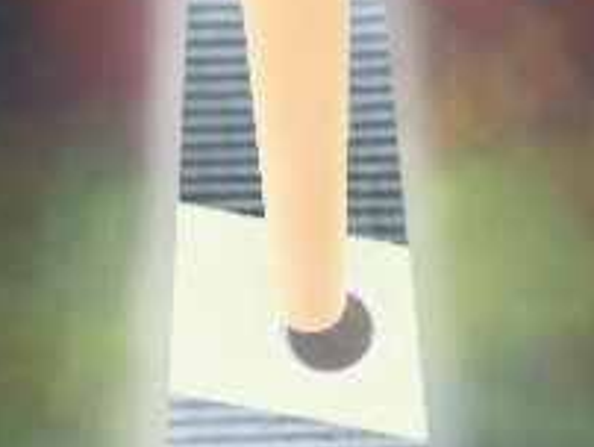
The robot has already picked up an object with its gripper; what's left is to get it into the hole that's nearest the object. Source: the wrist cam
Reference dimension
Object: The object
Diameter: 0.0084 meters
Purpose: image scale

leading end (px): [310, 299]
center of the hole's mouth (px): [327, 325]
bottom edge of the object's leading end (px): [310, 333]
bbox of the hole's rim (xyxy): [279, 277, 375, 372]
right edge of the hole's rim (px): [375, 325]
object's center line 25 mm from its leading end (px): [307, 236]
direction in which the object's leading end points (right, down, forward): [-0.10, 0.26, 0.96]
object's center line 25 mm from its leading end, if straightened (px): [305, 291]
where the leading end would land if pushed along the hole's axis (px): [314, 305]
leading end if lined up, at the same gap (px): [325, 320]

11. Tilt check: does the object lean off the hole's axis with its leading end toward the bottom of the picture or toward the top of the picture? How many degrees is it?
14.0° down

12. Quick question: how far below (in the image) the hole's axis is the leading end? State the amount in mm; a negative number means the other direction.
-2.5

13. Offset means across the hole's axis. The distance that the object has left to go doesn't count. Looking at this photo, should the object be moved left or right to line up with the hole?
It should be moved right.

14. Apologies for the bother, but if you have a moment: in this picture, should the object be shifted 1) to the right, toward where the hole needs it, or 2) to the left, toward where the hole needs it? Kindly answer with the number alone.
1
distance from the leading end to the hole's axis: 3.1 mm
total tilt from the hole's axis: 14.0°
